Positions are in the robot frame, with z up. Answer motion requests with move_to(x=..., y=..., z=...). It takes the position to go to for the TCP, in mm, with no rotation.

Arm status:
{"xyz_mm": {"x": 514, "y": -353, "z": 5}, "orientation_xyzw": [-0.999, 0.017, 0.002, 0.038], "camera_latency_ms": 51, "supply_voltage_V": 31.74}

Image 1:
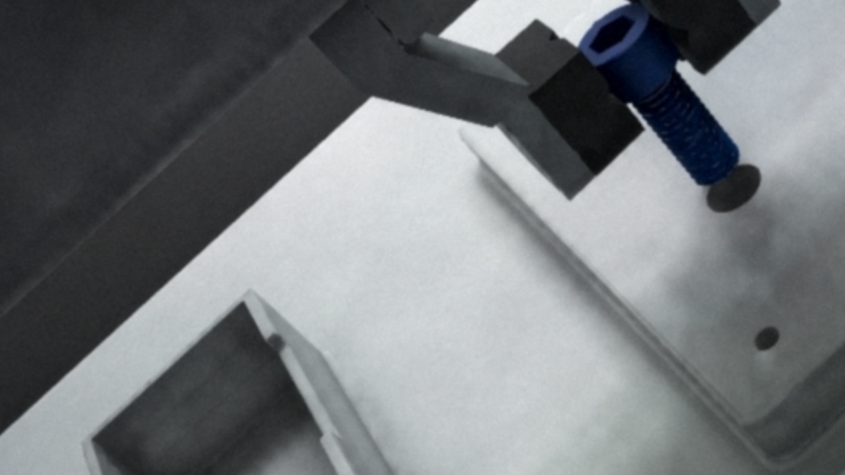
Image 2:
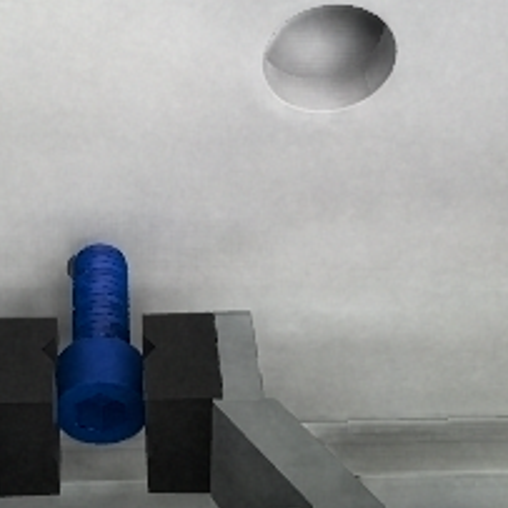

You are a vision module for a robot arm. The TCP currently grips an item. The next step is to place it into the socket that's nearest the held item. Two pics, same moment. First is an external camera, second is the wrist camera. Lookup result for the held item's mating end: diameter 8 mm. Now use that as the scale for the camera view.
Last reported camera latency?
51 ms
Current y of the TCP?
-353
